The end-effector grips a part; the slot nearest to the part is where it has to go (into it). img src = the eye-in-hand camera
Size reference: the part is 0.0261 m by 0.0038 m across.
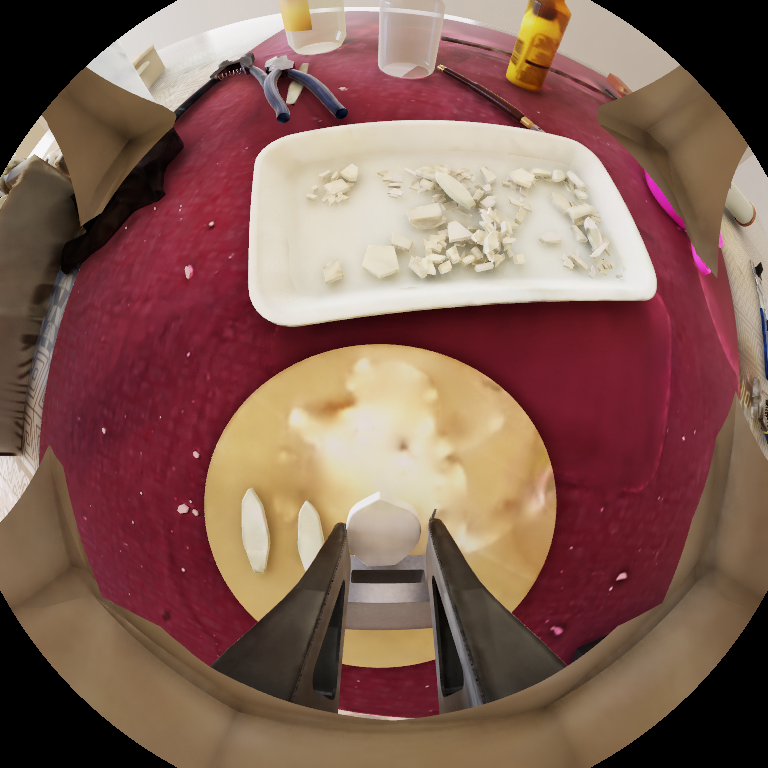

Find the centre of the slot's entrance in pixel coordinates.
(388, 576)
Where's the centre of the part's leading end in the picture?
(380, 563)
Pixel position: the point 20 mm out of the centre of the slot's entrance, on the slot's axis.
(390, 550)
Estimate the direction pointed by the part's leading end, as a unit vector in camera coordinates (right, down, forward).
[-0.03, 0.90, 0.43]
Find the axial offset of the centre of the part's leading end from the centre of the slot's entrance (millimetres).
2.0
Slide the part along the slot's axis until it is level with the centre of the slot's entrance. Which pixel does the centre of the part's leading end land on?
(380, 565)
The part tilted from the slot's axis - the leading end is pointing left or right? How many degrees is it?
0 degrees
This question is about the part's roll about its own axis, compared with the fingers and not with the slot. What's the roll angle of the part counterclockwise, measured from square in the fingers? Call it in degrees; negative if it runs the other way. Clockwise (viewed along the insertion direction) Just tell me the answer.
3
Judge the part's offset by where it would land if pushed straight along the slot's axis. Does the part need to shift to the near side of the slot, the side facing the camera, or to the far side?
near
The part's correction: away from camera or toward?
Toward the camera.
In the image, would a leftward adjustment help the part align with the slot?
No
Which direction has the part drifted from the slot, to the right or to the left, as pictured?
It has drifted to the left.
